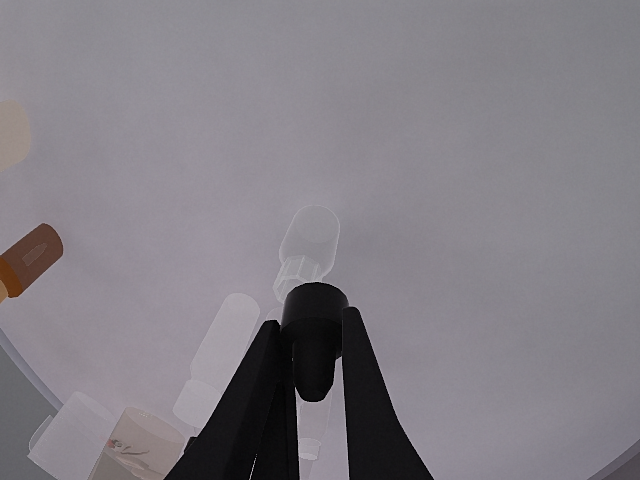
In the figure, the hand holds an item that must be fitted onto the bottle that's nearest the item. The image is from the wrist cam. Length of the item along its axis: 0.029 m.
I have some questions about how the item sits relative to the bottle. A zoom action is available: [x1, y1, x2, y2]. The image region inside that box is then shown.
[190, 200, 410, 420]
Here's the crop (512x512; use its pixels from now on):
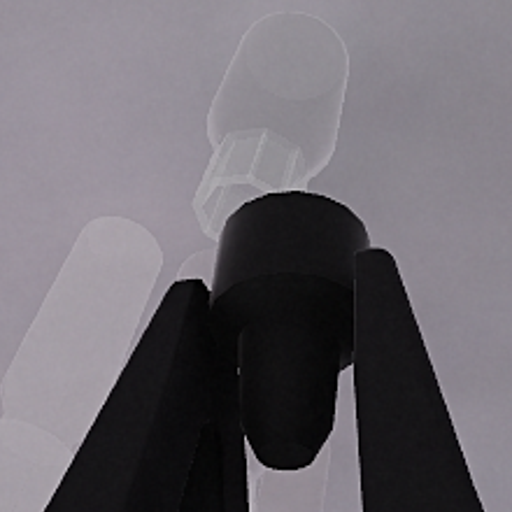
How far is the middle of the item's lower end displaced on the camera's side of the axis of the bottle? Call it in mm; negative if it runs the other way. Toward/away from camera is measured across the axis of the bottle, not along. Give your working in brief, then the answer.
Leading end at (294, 248), bottle at (243, 216)
Gap along the axis ≈ 6.5 mm
Pushed straight on, it lands at (302, 214)
Its miss has a component of 17.5 px toward the camera
Scale that way ≈ 5.74 px/mm
Offset = 17.5 / 5.74 = 3.0 mm
Answer: 3.0
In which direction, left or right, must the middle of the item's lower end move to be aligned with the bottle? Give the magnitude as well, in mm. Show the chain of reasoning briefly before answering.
Leading end at (294, 248), bottle at (243, 216)
Gap along the axis ≈ 6.5 mm
Pushed straight on, it lands at (302, 214)
Its miss has a component of 56.4 px right
Scale that way ≈ 7.74 px/mm
Offset = 56.4 / 7.74 = 7.3 mm
Answer: Left, 7.3 mm
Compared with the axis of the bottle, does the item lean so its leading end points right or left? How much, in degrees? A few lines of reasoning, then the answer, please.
Leading end at (294, 248)
20 mm back along its center line: (286, 381)
If it were straight, that would be at (265, 378)
The difference has a component of 20.3 px right
At about 9.81 px/mm, that's 20.3 / 9.81 = 2.1 mm
Its tail end leans asin(2.1 / 20) = 6° that way, so its leading end points left
Answer: Left, 6°
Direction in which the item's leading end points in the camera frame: [0.04, -0.53, 0.85]
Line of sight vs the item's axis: 44°
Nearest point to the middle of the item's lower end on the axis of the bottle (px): (232, 250)
